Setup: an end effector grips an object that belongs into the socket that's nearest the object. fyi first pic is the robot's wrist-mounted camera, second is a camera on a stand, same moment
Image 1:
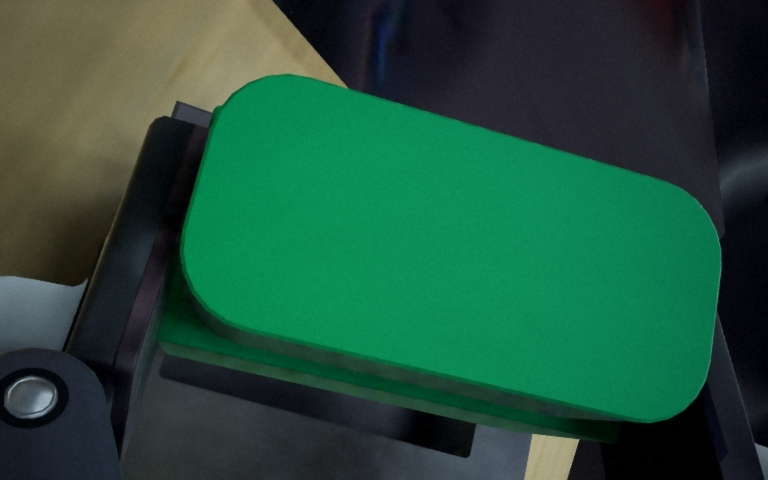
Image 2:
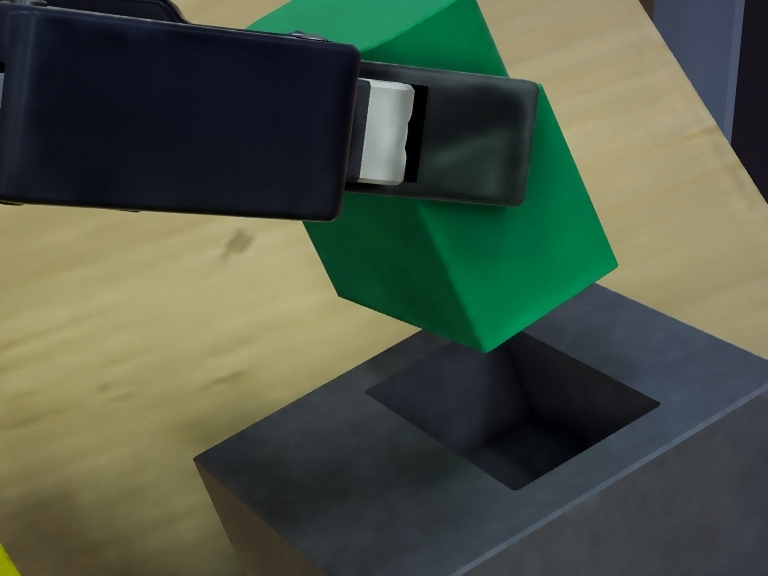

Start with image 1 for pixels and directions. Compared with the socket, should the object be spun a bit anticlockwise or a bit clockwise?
clockwise
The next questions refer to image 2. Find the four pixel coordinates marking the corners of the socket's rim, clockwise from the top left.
(363, 391), (495, 317), (662, 404), (515, 492)
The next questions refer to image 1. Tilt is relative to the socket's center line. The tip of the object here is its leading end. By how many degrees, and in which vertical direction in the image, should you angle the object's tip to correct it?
2° down
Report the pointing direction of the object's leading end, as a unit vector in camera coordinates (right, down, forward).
[-0.22, 0.18, 0.96]
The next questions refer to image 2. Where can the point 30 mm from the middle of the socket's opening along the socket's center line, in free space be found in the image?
(455, 265)
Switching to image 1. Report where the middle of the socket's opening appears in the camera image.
(341, 338)
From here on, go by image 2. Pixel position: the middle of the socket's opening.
(504, 397)
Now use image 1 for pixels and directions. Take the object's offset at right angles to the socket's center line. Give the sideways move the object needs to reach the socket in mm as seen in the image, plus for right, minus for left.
+1.8 mm
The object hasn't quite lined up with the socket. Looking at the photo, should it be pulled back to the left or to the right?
It should be pulled back to the right.
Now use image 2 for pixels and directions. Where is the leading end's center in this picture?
(470, 281)
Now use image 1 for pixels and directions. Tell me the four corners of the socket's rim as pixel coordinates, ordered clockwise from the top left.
(209, 214), (500, 305), (469, 459), (157, 376)
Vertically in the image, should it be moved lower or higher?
Lower
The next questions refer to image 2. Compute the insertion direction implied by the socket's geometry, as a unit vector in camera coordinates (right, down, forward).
[0.33, 0.86, 0.39]
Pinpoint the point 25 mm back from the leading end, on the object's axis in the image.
(419, 169)
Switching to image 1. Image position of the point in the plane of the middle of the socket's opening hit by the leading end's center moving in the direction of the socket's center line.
(332, 322)
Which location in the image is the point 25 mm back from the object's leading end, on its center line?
(398, 288)
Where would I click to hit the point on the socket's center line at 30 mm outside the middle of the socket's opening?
(384, 321)
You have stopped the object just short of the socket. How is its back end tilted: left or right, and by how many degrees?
Left, 4°
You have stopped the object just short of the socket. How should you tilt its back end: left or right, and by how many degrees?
Right, 4°
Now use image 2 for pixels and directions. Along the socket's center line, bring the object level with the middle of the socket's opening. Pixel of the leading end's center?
(509, 387)
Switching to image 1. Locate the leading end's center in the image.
(364, 306)
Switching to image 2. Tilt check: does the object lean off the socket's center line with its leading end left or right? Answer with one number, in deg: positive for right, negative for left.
4
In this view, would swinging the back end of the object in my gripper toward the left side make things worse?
Yes
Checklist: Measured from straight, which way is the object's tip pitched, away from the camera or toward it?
The tip is pitched 2° toward the camera.
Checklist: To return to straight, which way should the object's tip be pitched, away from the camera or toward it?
The tip should be pitched 2° away from the camera.
